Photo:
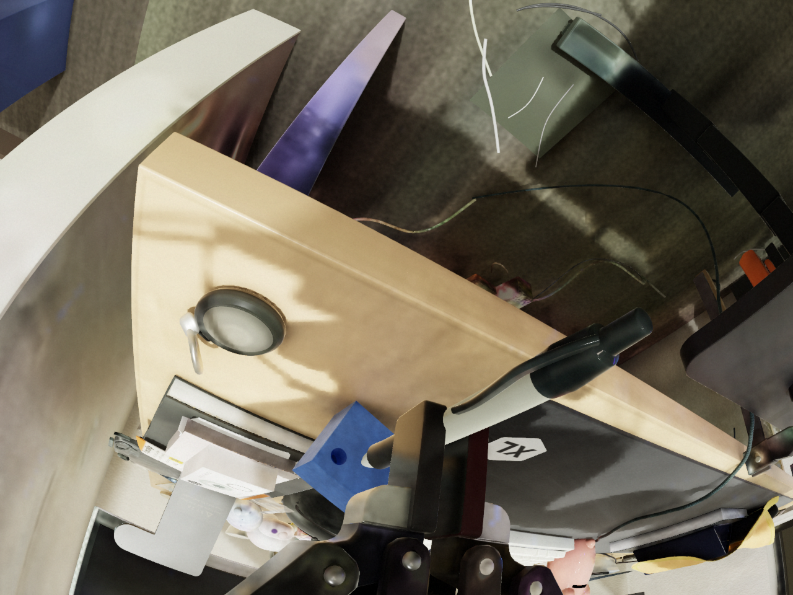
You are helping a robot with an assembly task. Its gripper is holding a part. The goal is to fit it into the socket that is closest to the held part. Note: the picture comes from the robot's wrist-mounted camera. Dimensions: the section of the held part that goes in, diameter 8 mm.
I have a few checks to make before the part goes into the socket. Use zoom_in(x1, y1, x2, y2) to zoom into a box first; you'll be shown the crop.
zoom_in(320, 420, 420, 520)
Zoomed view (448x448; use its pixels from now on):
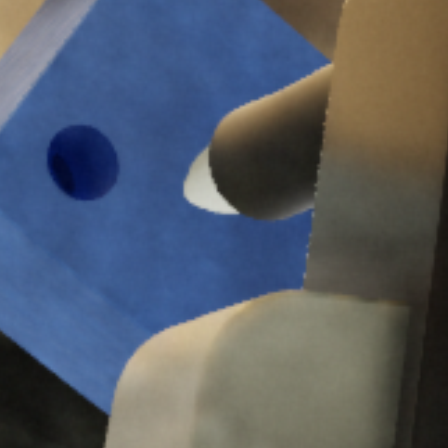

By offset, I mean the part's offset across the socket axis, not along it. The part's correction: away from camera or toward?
Toward the camera.

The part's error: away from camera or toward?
Away from the camera.

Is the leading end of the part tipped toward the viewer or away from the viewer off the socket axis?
Away

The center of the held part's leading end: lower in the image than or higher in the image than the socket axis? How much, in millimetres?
7.6 mm lower

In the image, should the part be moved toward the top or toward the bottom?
Top

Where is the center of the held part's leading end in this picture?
(200, 189)

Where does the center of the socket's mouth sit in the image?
(83, 162)

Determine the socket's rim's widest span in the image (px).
79

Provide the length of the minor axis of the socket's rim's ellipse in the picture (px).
69

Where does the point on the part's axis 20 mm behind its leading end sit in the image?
(274, 158)

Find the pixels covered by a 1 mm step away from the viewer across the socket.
7.9

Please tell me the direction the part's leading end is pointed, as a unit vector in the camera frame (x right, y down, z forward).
[-0.41, 0.49, 0.77]

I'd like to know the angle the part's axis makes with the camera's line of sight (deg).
21.5

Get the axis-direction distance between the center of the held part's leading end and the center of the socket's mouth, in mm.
18.4

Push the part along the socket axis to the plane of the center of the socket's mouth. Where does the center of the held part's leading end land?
(117, 222)

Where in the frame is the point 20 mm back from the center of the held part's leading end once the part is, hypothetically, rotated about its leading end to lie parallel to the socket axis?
(306, 144)

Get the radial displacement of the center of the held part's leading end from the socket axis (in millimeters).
7.6
